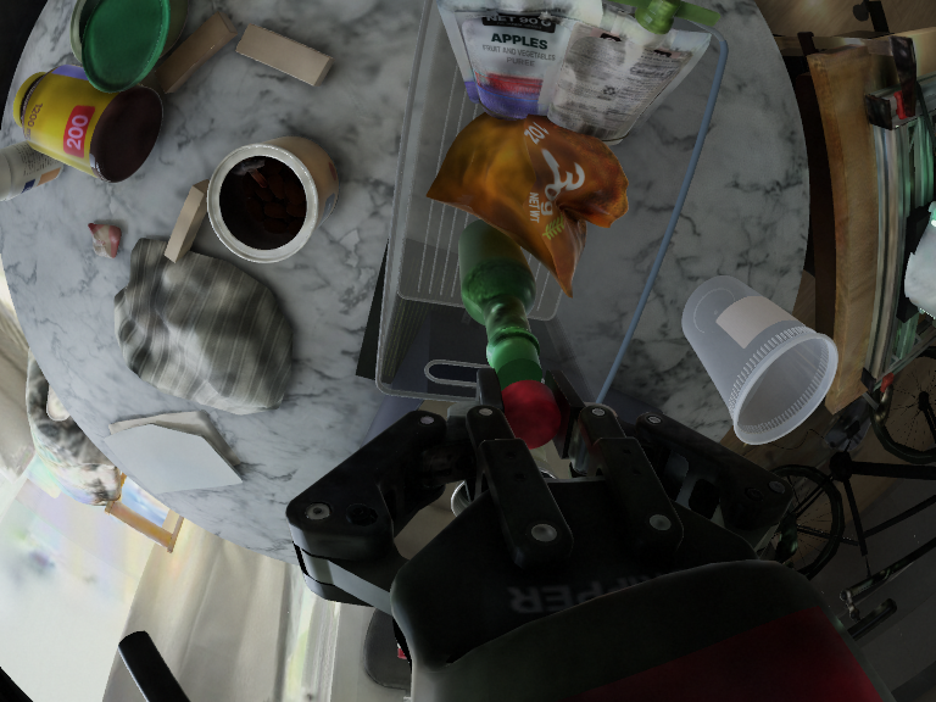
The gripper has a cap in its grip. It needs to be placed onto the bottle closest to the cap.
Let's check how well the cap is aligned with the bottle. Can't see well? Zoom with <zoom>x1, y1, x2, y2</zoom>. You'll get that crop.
<zoom>430, 320, 580, 470</zoom>
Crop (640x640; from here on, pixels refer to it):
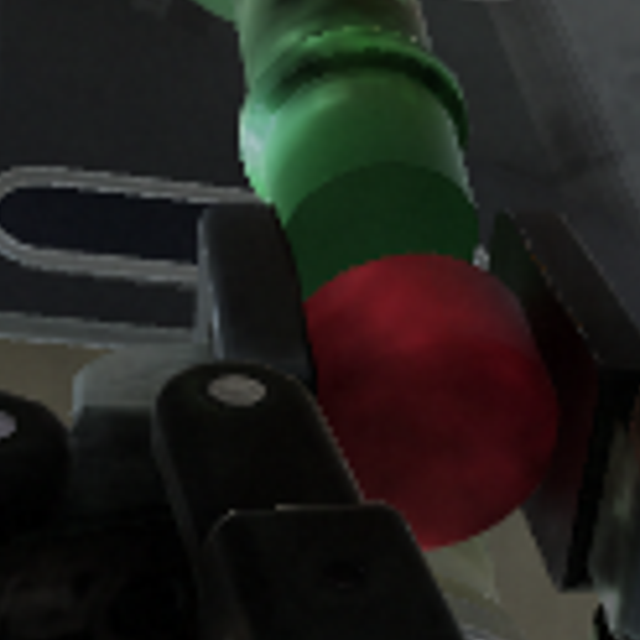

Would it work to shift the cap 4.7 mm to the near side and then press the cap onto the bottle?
No. That move goes the wrong way. Tilt the cap's tail end 3° left and 6° to the far side, pivoting on its leading end. Move the cap 4.7 mm to the far side. Then slide it straight on.

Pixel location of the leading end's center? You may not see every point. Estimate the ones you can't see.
(402, 362)

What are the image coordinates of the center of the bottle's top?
(380, 245)

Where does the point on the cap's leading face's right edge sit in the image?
(528, 329)

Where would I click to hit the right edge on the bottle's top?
(479, 222)

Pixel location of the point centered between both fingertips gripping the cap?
(373, 293)

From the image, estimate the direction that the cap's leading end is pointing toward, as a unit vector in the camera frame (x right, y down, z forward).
[-0.06, -0.46, 0.88]

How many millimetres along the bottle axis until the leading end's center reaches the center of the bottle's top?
23.0 mm

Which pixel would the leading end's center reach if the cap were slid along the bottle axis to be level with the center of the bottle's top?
(368, 212)

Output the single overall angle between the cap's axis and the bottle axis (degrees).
7°
